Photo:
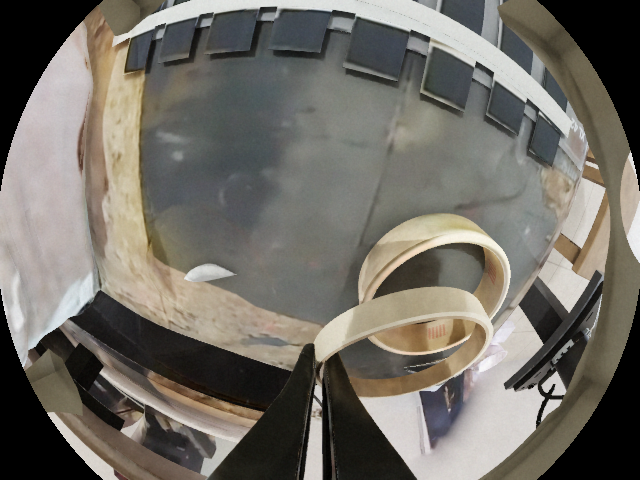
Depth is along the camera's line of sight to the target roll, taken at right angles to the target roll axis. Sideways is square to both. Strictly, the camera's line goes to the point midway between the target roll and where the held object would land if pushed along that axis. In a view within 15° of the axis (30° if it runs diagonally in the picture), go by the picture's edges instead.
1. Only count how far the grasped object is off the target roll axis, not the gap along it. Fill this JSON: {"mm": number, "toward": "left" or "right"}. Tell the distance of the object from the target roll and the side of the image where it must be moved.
{"mm": 25.5, "toward": "right"}

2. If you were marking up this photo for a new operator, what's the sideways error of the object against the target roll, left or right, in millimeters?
Left, 25.5 mm

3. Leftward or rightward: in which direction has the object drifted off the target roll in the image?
Leftward

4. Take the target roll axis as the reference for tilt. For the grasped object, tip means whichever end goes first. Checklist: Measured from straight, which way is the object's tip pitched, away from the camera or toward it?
The tip is pitched 6° toward the camera.
